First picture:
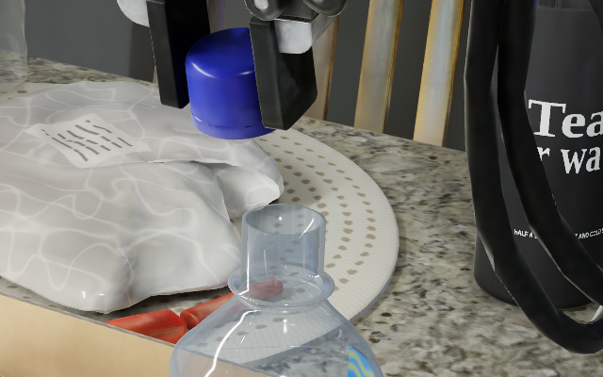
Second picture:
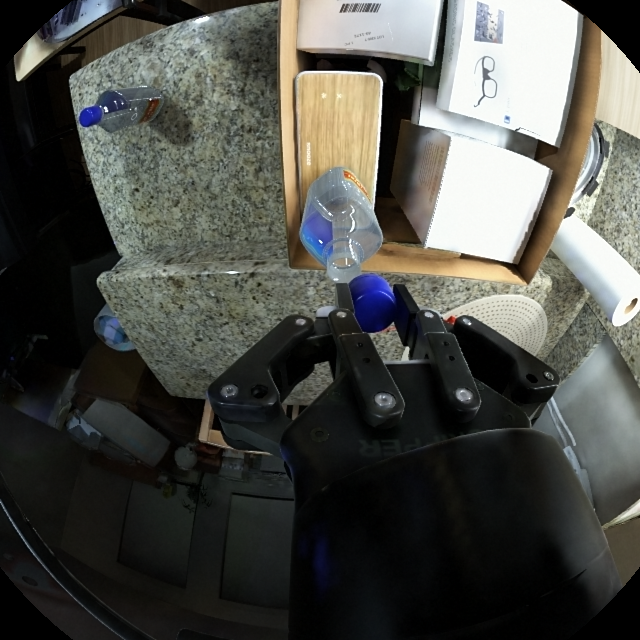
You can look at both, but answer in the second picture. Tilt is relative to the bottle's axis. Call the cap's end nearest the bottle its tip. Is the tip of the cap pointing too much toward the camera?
No
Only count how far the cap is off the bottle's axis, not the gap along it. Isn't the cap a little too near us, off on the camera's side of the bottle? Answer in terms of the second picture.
Yes
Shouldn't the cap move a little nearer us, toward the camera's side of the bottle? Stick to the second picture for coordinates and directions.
No
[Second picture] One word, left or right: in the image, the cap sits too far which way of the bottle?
right
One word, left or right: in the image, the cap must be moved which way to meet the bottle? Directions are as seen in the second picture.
left
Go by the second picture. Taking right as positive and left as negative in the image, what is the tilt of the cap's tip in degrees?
-4°
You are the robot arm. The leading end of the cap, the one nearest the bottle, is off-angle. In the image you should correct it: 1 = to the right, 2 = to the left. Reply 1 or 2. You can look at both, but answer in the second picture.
1
